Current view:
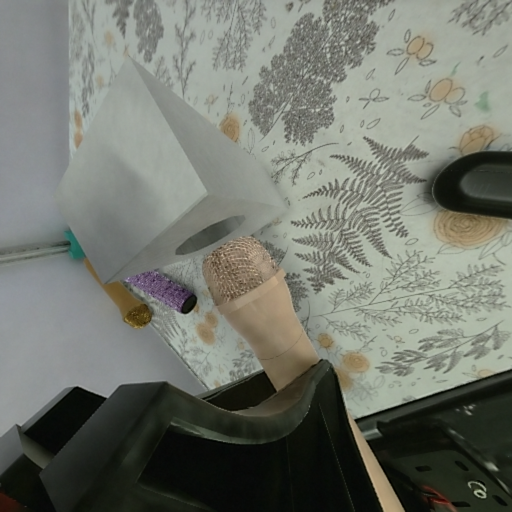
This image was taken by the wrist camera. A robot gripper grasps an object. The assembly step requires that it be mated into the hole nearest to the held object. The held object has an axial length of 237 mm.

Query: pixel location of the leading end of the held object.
(223, 243)

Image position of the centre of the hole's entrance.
(212, 236)

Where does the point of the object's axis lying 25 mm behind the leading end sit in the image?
(242, 277)

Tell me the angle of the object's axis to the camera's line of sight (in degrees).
82.0 deg

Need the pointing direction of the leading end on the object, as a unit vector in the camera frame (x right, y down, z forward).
[-0.50, -0.87, -0.01]

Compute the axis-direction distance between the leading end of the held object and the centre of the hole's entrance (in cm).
0.9 cm

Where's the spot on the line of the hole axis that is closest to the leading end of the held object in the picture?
(219, 247)

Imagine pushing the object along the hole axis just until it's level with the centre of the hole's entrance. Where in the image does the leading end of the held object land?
(217, 232)

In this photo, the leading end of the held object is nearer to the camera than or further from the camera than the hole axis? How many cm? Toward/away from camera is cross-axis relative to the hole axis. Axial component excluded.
Hard to tell from this view: probably between 0.9 cm nearer and 0.4 cm further. I'd look again from closer, or from another side.

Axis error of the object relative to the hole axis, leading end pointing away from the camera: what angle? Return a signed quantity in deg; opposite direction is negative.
-0.5

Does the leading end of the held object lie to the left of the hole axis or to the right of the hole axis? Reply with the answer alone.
Right
